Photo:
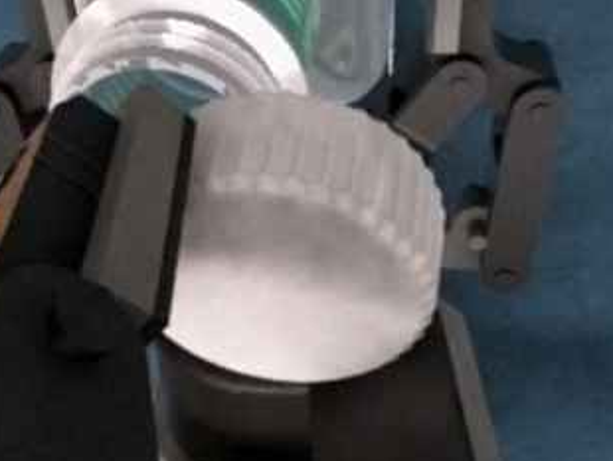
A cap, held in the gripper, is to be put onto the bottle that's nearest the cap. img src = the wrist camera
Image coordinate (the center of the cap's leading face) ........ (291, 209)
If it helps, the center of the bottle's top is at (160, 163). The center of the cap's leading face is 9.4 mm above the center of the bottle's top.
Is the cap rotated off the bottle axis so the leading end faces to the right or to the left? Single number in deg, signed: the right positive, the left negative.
+1
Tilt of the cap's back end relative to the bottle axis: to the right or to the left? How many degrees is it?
Left, 1°
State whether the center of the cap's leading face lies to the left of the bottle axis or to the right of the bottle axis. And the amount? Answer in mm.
Right, 17.4 mm
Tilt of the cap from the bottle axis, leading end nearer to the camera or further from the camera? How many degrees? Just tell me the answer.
Nearer, 11°
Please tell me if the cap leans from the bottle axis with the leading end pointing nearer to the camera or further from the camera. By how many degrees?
Nearer, 11°
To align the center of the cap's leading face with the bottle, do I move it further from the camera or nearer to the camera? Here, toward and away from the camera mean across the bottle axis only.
Further
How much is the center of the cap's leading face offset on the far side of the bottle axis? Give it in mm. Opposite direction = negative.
-5.1
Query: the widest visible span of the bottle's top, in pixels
233 px
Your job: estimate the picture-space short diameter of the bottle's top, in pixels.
189 px
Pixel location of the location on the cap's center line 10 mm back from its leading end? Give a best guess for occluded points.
(277, 271)
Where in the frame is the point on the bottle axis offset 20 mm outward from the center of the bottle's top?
(126, 257)
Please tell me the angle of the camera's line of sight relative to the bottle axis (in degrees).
35°
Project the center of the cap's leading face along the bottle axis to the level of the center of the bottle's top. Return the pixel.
(297, 167)
